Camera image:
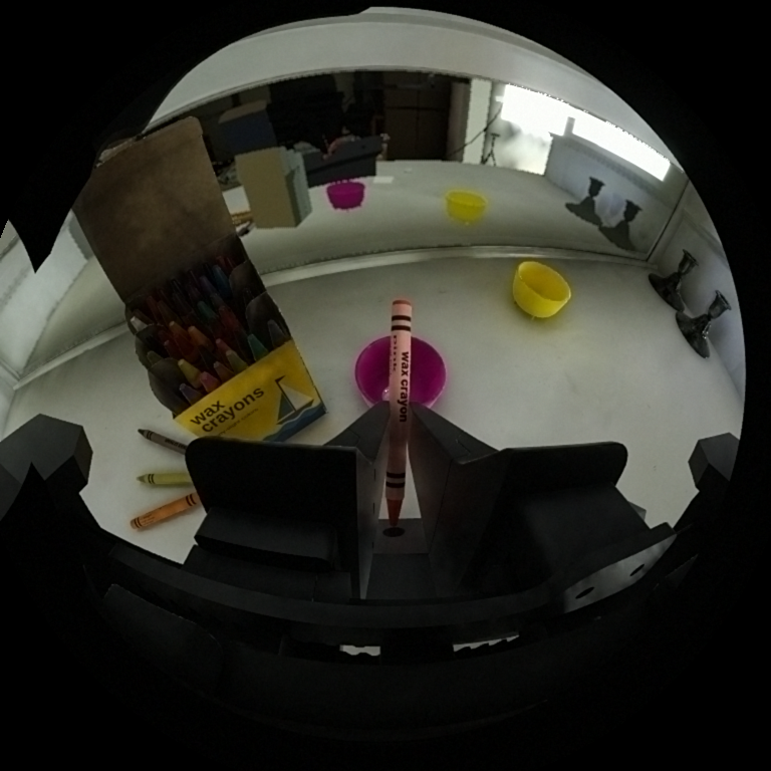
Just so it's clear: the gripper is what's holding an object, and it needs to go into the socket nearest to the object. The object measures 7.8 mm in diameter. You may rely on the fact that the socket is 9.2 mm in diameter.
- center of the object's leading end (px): (393,525)
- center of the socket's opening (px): (393,531)
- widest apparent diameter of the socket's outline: 23 px
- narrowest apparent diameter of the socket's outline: 10 px
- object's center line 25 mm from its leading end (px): (396,469)
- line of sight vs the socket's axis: 63°
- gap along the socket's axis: 1.3 mm
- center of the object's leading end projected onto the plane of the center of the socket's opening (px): (393,528)
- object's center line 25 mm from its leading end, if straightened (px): (390,469)

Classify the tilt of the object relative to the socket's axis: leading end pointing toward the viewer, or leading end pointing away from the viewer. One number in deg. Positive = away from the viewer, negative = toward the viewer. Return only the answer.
1

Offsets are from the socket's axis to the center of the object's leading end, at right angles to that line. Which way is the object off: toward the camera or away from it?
Away from the camera, 3.8 mm.

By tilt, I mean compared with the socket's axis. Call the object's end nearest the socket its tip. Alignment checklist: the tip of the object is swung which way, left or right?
left

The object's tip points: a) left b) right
a
